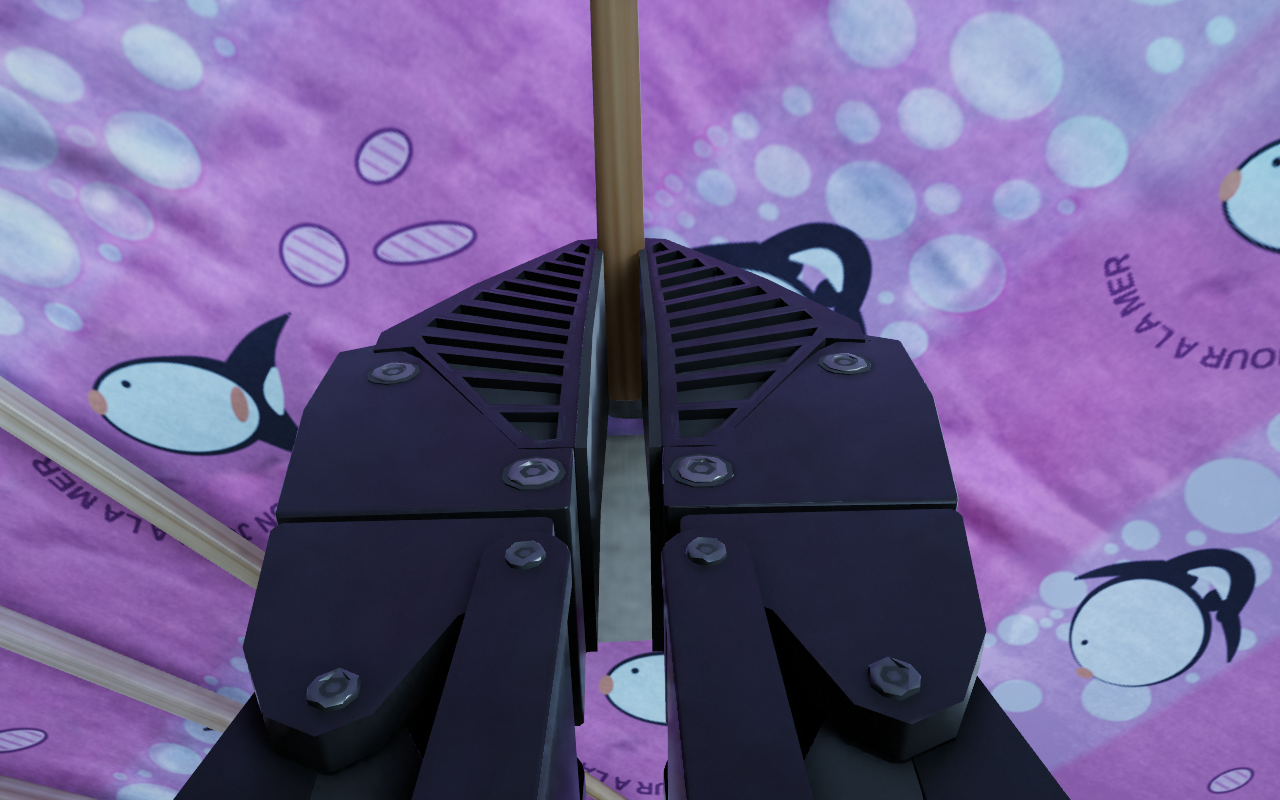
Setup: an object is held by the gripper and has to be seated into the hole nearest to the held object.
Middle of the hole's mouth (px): [635, 407]
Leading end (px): [625, 396]
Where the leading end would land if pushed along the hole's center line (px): [625, 412]
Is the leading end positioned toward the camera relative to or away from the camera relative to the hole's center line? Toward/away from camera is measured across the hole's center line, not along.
Toward
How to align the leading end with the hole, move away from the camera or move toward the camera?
Away
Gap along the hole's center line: 3 mm
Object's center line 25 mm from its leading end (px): [621, 251]
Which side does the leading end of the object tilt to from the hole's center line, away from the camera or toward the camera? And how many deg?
1 degree toward
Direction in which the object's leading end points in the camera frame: [0.02, 0.90, 0.44]
